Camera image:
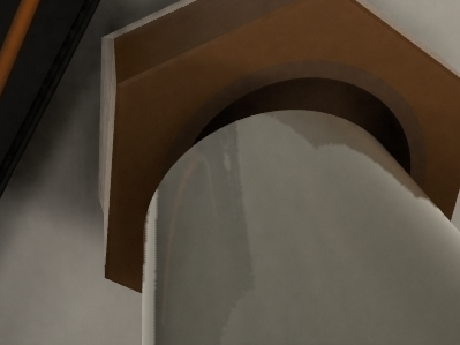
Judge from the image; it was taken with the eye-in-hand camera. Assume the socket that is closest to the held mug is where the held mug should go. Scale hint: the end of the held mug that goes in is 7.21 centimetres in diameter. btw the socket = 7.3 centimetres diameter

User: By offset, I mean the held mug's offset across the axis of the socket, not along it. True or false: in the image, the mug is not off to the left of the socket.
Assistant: False

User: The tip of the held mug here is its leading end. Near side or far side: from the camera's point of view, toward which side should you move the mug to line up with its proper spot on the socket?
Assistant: Far side
